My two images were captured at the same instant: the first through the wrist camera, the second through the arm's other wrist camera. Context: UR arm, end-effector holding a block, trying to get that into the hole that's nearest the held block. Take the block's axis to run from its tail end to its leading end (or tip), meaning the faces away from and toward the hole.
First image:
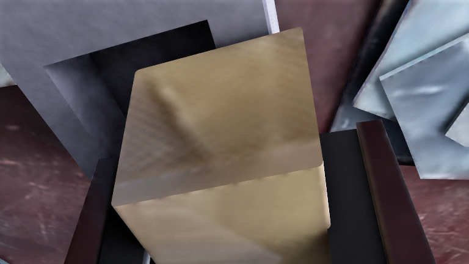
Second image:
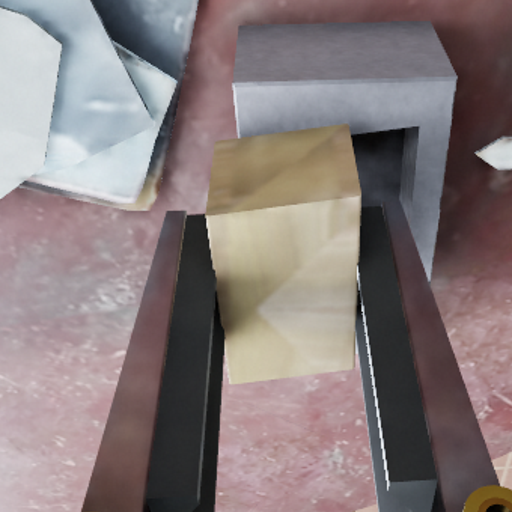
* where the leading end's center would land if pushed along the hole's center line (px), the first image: (243, 135)
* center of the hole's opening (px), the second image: (348, 224)
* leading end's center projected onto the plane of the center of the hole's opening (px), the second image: (285, 217)
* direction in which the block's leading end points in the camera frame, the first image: [-0.01, -0.76, 0.65]
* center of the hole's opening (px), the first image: (167, 137)
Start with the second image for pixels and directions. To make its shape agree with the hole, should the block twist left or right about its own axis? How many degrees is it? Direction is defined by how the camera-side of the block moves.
0 deg
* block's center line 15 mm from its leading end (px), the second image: (287, 260)
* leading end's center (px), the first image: (243, 140)
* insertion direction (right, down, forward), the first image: [-0.01, -0.76, 0.65]
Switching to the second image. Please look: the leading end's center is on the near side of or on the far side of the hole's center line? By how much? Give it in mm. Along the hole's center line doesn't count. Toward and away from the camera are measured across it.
near side, 3.6 mm
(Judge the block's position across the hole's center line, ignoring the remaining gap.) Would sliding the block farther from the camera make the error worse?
No
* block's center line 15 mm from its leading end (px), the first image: (244, 201)
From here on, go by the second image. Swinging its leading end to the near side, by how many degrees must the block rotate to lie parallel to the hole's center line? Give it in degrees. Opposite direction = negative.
0
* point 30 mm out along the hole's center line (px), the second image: (360, 307)
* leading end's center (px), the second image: (286, 221)
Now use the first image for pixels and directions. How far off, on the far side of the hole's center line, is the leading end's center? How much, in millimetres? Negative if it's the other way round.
-1.7
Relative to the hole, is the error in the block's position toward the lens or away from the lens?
Toward the lens
